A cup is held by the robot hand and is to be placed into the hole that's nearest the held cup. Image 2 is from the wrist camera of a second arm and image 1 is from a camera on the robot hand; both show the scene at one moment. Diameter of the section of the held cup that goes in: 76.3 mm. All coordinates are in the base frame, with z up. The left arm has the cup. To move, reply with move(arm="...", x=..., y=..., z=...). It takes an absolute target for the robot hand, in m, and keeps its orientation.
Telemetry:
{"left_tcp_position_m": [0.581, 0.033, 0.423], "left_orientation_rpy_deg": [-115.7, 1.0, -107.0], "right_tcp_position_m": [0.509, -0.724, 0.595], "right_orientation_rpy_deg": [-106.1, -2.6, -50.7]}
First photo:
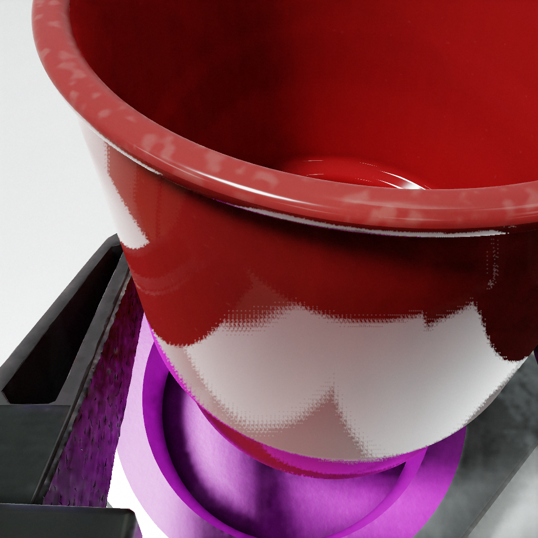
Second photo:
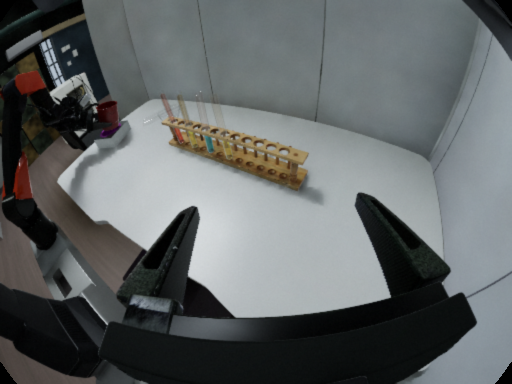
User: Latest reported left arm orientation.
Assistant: [-115.7, 1.0, -107.0]
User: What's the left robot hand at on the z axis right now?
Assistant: 0.423
